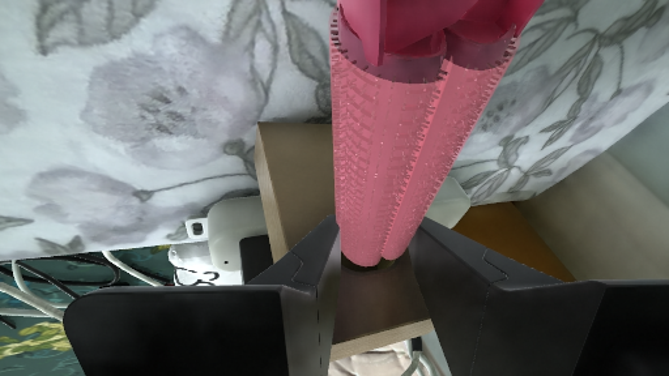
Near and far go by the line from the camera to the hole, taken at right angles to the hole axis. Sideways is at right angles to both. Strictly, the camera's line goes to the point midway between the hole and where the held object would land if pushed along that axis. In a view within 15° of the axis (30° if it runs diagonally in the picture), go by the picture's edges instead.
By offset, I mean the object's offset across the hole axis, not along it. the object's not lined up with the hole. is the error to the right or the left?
to the right
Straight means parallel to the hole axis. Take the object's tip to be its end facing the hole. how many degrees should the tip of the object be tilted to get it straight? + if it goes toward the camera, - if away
+20°
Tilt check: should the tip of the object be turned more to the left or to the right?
left
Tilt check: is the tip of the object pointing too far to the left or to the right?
right
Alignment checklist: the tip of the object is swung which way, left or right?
right
